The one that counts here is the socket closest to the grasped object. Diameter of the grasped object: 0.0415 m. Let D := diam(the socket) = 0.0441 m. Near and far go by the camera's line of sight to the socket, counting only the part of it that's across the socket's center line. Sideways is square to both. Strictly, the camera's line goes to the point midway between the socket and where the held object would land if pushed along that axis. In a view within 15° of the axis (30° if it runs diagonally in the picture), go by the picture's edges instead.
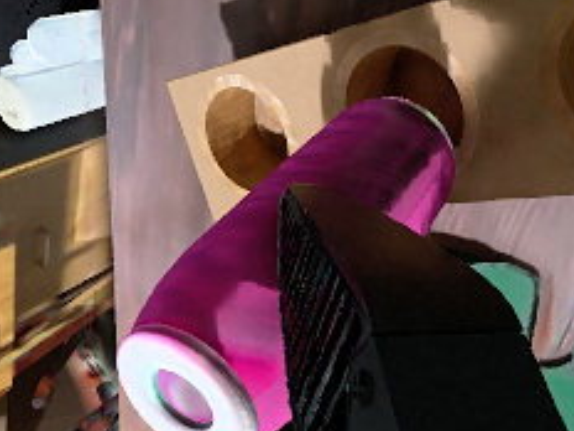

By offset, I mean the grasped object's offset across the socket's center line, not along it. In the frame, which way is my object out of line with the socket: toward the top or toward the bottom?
bottom
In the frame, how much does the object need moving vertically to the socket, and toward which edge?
10 mm, toward the top edge
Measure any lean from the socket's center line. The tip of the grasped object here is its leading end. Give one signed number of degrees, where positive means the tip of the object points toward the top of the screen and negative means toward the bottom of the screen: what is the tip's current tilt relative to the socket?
9
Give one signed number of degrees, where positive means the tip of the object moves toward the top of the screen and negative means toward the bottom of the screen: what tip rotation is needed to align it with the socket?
-9
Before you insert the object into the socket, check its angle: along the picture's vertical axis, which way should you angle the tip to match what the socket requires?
Down
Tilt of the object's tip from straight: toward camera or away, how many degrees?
Away, 2°
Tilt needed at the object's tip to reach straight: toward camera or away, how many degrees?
Toward, 2°
